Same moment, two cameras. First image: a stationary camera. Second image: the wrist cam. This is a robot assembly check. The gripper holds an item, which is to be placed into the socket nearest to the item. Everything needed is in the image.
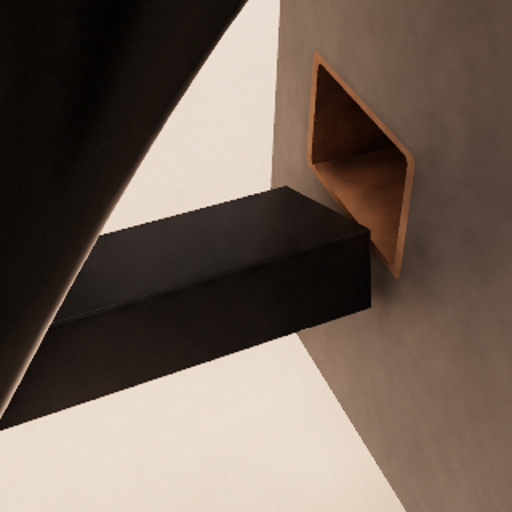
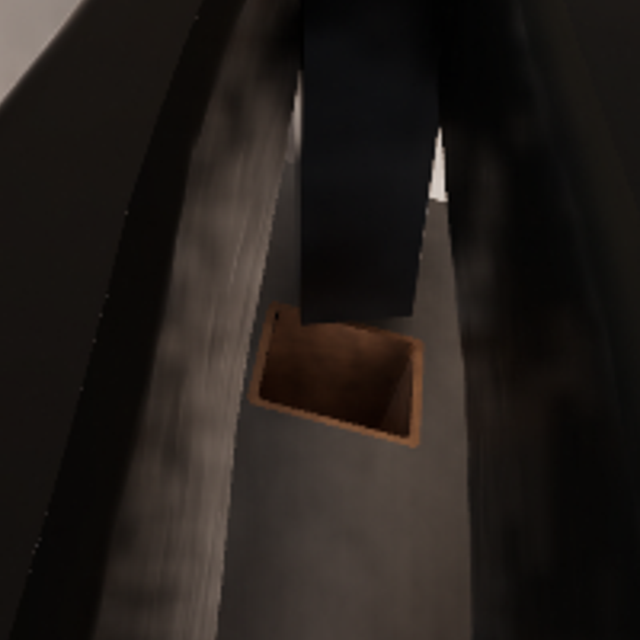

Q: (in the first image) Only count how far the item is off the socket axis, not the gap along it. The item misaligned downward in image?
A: Yes
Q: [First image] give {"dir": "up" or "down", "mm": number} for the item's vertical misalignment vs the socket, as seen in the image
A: {"dir": "down", "mm": 6}
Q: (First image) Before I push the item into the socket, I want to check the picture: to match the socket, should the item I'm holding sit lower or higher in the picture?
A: higher
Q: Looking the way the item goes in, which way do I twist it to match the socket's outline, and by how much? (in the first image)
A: Clockwise, 15°
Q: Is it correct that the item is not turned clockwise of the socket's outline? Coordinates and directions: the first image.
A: Yes
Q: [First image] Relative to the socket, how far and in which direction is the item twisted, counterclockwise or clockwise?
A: It's twisted 15° counterclockwise.
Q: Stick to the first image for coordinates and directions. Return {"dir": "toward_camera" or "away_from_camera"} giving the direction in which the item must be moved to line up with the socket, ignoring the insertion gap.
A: {"dir": "toward_camera"}
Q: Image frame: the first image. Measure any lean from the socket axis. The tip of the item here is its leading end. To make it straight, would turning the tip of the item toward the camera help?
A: Yes
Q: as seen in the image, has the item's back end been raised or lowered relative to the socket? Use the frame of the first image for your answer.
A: it's been lowered.
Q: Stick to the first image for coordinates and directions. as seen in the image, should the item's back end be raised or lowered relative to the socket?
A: it should be raised.
